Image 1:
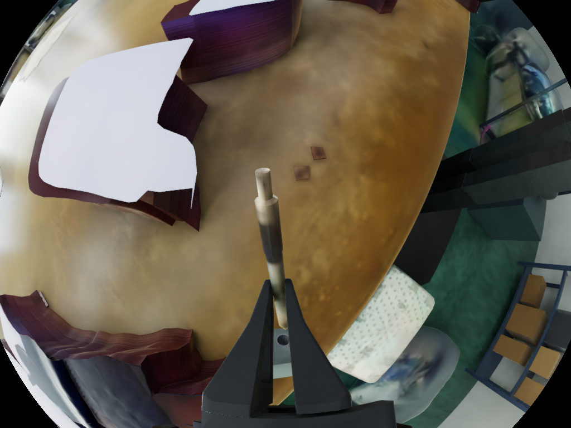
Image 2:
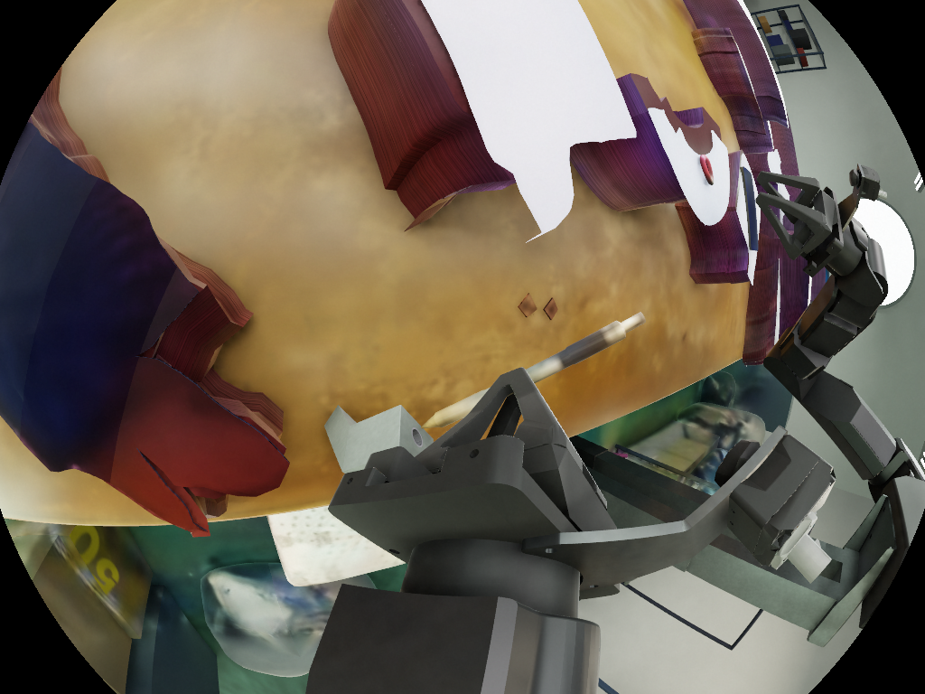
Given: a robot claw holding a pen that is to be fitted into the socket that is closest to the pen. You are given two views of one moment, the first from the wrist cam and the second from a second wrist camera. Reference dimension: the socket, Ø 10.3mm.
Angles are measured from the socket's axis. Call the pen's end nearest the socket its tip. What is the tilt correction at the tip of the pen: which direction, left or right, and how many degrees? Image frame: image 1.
Left, 6°
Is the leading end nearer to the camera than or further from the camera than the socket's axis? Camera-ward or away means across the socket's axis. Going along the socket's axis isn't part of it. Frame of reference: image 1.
Further
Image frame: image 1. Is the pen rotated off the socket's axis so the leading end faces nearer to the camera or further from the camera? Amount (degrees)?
Further, 6°
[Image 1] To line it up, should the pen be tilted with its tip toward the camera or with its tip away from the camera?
Tilt it 6° with its tip toward the camera.
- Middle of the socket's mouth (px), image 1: (283, 340)
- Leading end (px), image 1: (285, 329)
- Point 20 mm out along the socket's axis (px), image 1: (284, 328)
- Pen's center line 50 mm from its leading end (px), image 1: (280, 298)
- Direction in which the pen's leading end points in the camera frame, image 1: [0.07, 0.82, 0.57]
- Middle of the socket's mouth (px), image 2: (417, 437)
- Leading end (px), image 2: (421, 427)
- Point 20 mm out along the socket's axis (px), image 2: (447, 425)
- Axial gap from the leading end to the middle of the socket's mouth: 1 mm
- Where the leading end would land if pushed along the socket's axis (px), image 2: (420, 428)
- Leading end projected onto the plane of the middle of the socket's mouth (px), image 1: (285, 330)
